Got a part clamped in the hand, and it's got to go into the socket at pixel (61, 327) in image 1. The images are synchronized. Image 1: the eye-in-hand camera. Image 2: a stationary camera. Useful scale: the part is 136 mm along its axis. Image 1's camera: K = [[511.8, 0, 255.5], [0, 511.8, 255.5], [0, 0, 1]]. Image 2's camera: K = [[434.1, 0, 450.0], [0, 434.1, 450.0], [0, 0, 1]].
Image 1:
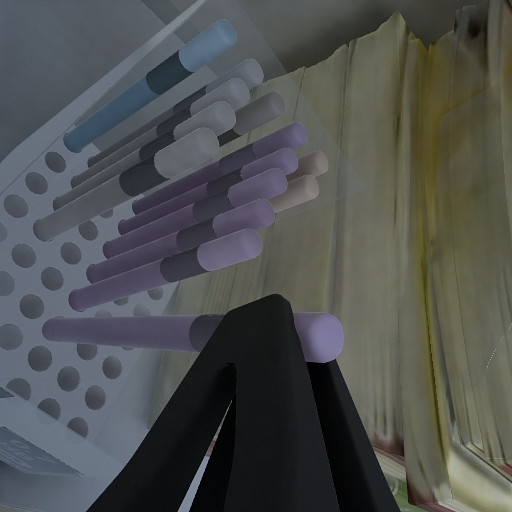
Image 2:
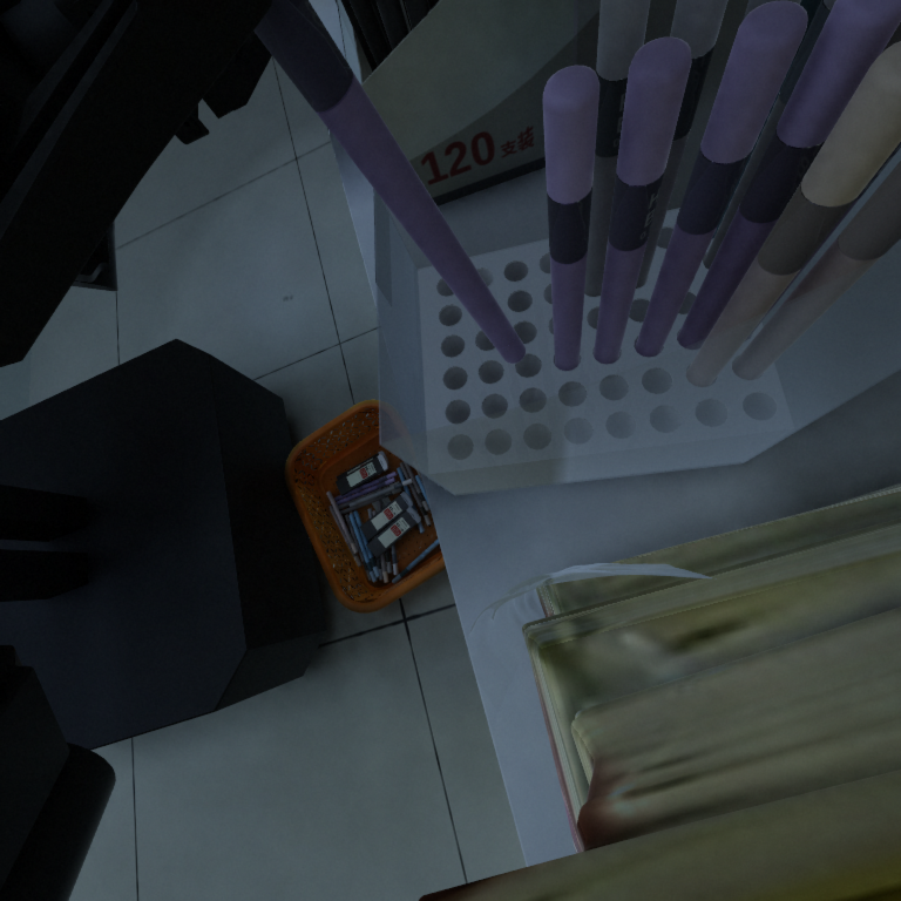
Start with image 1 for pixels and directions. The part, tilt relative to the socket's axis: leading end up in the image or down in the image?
Up
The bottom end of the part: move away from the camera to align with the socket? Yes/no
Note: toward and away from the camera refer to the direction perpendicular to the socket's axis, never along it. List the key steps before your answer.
Image 1: leading end at (52, 329), socket at (61, 327)
Image 2: leading end at (515, 354), socket at (528, 365)
Let g be the gap along the axis, d the offset away from image 1's camera, and s the offset downward in image 1
s ≈ -0.3 mm
In image 1 it looks -3.0 mm out along the axis: 0.49 g + 0.87 d = -3.0
In image 2 it looks 4.8 mm out along the axis: 0.44 g - 0.6 d - 0.67 s = 4.8
Solving: g = 3.3 mm, d = -5.3 mm
So: Yes
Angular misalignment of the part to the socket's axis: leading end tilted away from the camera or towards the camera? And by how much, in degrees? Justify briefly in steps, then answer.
If it were straight, the part would be seen about 28° from end-on
It's seen about 19° from end-on
Its back end leans 28 - 19 = 9° towards the camera, so its leading end points away from the camera
So: 9° away
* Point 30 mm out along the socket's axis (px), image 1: (104, 315)
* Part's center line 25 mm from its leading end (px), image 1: (78, 330)
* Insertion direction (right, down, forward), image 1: [-0.74, 0.23, 0.63]
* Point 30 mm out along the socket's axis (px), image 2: (520, 320)
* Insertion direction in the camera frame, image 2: [0.25, 0.26, 0.93]
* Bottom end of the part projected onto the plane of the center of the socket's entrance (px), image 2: (516, 358)
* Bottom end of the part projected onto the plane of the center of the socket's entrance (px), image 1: (48, 330)
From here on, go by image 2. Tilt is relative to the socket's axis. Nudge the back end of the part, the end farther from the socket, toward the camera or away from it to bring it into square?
Toward the camera
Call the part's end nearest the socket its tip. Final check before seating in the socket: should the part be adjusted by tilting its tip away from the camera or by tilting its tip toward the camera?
It should be adjusted by tilting its tip 2° away from the camera.
